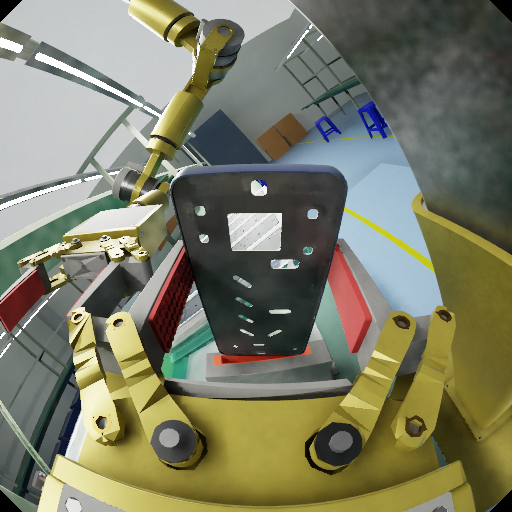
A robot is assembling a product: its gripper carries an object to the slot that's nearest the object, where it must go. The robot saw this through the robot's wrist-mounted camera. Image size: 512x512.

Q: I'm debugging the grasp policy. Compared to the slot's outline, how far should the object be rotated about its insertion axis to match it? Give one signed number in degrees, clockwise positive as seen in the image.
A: -7.3°

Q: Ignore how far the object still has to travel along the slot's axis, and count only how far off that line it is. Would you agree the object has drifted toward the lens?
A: Yes

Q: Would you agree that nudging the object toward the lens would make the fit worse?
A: Yes

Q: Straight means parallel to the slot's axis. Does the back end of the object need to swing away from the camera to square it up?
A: Yes
